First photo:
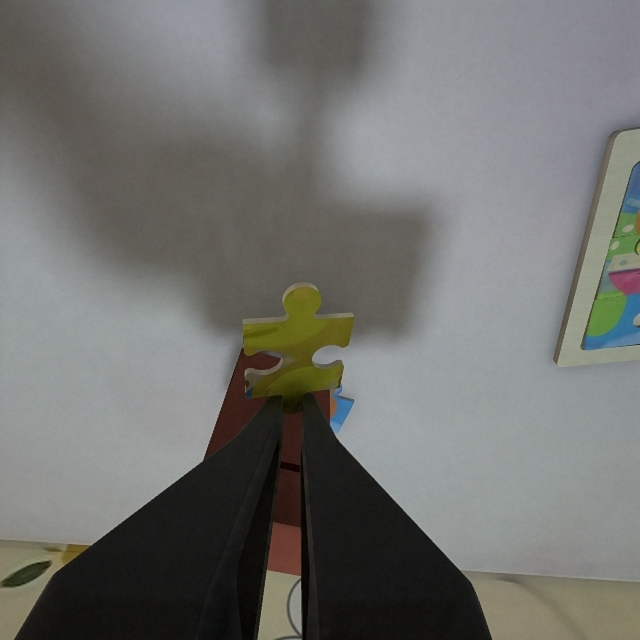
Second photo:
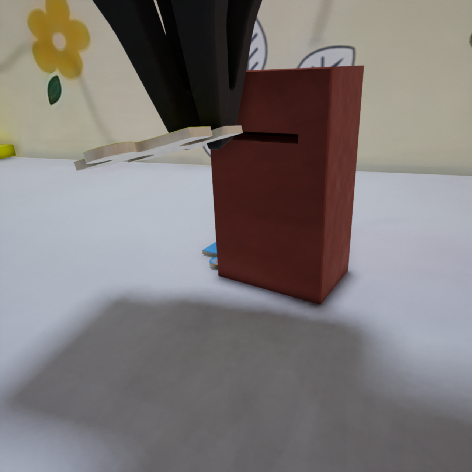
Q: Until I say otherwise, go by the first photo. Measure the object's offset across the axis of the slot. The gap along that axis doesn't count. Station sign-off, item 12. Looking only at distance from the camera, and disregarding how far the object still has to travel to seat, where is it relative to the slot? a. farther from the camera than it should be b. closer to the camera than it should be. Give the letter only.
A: b
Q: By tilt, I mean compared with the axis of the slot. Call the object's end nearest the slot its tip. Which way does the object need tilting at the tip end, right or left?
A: Left
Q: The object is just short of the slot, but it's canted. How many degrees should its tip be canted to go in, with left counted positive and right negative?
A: +10.6°
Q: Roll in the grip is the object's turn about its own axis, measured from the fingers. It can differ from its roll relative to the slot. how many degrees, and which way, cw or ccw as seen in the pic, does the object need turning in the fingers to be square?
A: 13.1° cw
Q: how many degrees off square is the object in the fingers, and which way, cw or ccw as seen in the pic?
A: 13.1° ccw
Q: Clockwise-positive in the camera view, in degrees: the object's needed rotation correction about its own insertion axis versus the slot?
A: 15.7°
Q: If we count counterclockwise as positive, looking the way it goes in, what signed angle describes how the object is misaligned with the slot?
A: 15.7°
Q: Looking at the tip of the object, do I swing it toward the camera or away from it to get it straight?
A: Toward
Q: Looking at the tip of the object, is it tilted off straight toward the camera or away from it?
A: Away
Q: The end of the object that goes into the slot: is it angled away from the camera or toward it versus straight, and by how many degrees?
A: Away from the camera, 9.4°
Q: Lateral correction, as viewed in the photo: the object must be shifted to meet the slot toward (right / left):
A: Right
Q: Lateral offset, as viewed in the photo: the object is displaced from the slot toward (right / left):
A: Left
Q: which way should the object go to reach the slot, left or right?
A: right
